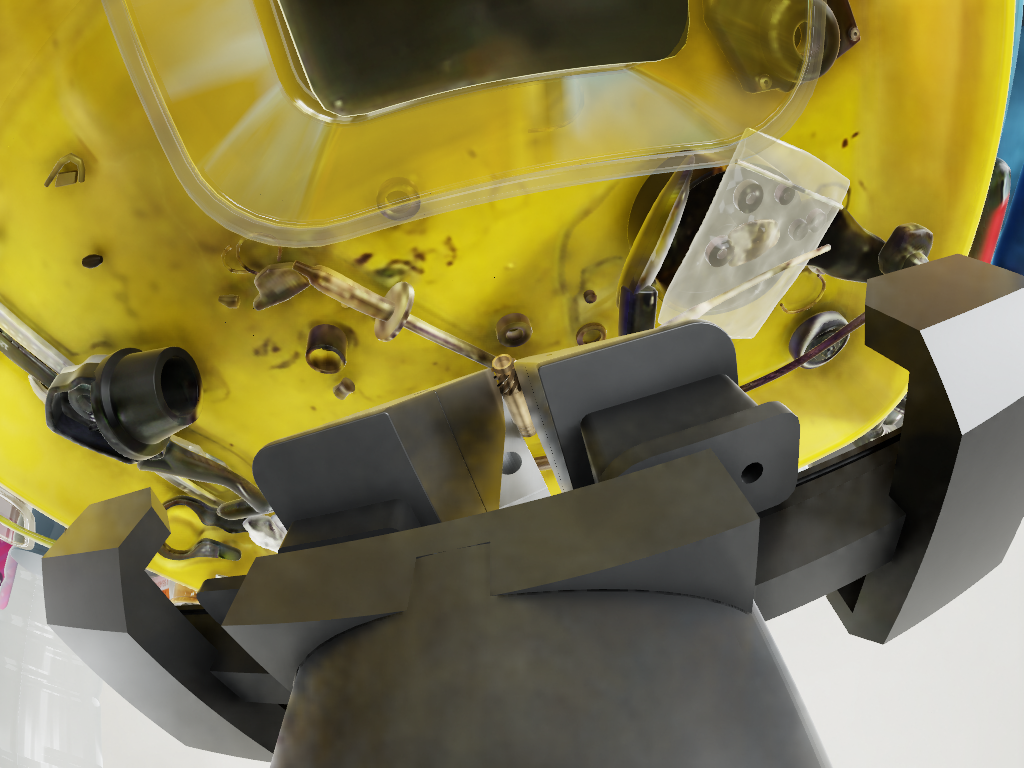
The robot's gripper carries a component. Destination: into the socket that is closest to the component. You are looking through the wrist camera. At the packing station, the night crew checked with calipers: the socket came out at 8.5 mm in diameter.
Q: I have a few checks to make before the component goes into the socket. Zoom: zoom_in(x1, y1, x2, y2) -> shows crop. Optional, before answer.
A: zoom_in(470, 360, 610, 500)
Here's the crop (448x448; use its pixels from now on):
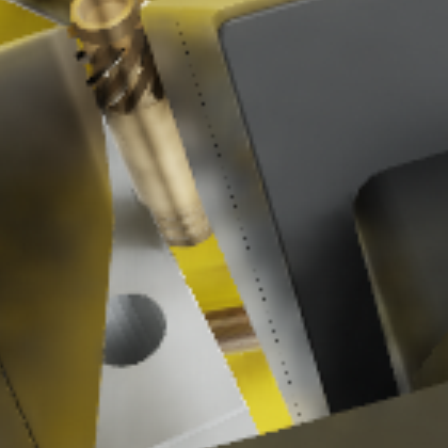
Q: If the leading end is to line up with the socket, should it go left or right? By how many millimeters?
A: left, 10.3 mm
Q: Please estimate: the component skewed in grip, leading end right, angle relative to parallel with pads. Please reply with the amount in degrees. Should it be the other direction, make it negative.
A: -0.1
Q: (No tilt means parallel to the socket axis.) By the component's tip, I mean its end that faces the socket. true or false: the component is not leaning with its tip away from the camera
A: true
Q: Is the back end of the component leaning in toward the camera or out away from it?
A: away
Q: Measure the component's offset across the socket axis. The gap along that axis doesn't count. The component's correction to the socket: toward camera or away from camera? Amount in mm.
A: Toward camera, 8.7 mm.
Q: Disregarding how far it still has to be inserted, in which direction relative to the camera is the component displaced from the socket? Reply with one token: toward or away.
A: away
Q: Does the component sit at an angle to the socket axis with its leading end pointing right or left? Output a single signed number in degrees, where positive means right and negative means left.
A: 0.1
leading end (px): (187, 221)
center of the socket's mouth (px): (125, 329)
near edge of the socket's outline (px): (139, 363)
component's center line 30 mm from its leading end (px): (111, 27)
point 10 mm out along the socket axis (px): (100, 280)
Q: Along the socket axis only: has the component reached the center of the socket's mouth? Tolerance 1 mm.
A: yes
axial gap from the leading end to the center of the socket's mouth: 0.7 mm
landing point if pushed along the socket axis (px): (188, 225)
